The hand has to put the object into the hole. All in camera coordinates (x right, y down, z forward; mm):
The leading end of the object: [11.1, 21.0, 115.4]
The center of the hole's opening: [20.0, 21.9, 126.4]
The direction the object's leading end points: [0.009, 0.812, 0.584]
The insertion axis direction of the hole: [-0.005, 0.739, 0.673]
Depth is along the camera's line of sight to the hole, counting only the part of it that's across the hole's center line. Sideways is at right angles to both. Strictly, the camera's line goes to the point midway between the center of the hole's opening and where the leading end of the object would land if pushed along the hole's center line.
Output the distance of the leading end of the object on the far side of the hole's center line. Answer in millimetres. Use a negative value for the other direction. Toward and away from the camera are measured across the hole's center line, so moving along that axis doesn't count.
-9.3
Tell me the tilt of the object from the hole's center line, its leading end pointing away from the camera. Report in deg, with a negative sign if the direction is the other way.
-6
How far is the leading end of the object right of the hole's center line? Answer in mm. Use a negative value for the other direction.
-7.1
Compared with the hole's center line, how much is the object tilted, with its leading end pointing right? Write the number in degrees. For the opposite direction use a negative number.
2
